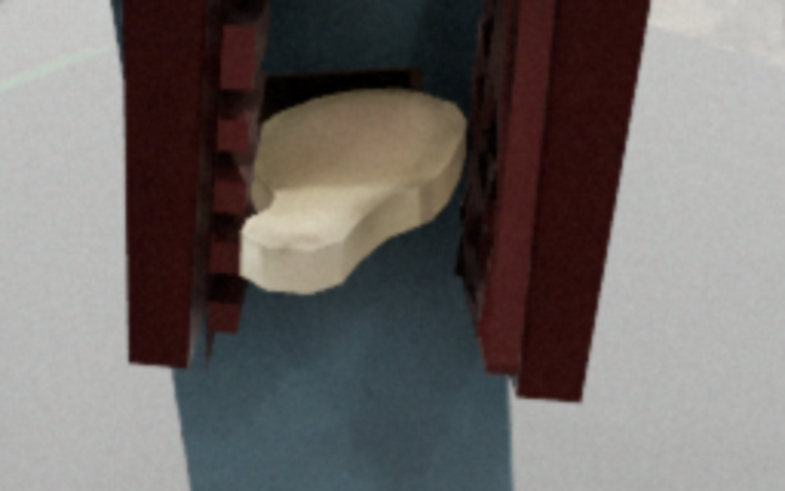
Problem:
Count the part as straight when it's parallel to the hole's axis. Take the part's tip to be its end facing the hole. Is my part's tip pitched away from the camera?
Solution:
Yes.
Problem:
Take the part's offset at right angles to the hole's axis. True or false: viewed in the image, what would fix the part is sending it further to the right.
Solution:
False
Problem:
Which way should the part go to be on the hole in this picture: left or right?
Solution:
left
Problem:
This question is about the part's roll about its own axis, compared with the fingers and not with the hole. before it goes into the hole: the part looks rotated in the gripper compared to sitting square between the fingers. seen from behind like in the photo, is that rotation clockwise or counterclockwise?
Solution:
counterclockwise
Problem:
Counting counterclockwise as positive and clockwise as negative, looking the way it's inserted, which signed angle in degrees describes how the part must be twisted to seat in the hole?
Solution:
-2°
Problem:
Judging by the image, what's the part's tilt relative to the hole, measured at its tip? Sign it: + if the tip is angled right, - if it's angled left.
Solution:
7°
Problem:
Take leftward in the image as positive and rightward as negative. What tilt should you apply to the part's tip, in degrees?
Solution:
7°
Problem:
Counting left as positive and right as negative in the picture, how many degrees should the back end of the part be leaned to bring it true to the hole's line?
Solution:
-7°
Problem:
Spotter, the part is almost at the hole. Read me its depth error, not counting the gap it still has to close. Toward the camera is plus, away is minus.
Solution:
+1.2 mm
